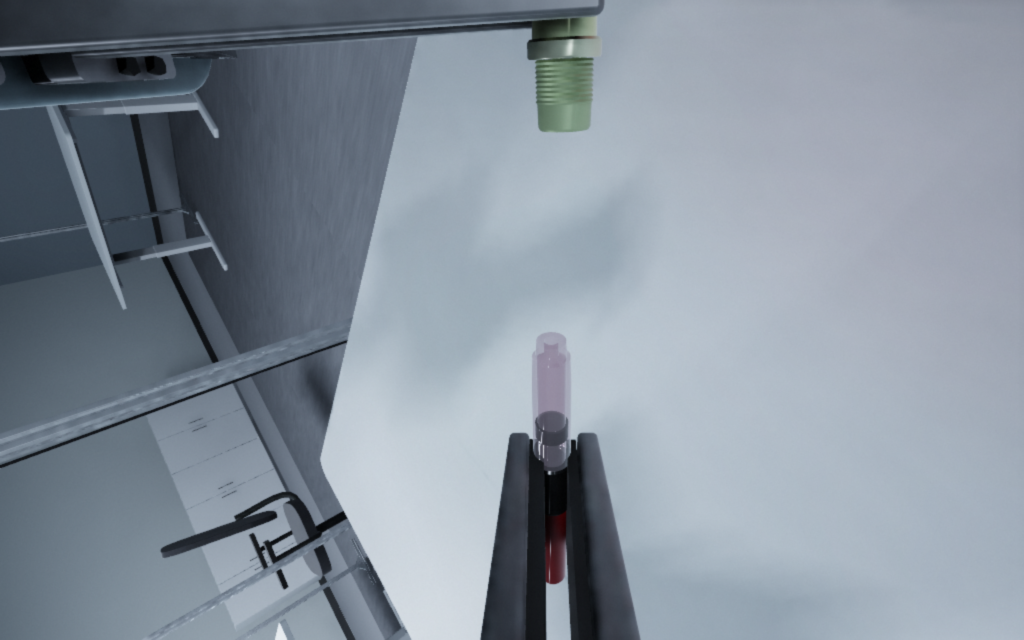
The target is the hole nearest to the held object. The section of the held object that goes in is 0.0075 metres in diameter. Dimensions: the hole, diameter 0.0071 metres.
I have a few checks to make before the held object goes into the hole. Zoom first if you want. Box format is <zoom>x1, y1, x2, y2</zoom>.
<zoom>310, 0, 890, 580</zoom>
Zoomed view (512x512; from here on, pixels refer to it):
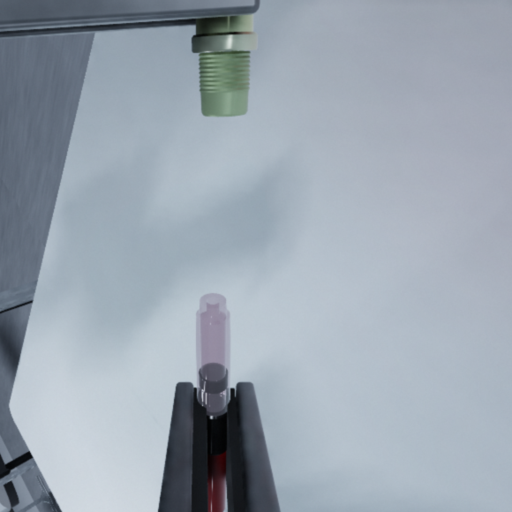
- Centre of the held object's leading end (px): (212, 300)
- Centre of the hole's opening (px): (224, 114)
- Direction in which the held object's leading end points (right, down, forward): [-0.05, -0.84, -0.53]
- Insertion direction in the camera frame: [-0.04, -0.90, -0.43]
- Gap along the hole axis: 34.9 mm
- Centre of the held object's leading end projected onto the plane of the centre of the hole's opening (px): (210, 119)
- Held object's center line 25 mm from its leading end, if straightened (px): (214, 398)
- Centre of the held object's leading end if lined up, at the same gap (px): (224, 285)
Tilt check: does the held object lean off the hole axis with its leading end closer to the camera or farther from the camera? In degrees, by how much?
6° closer
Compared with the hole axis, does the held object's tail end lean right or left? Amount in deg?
0°
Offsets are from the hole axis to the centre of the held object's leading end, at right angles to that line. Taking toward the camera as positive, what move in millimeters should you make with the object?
-6.8 mm
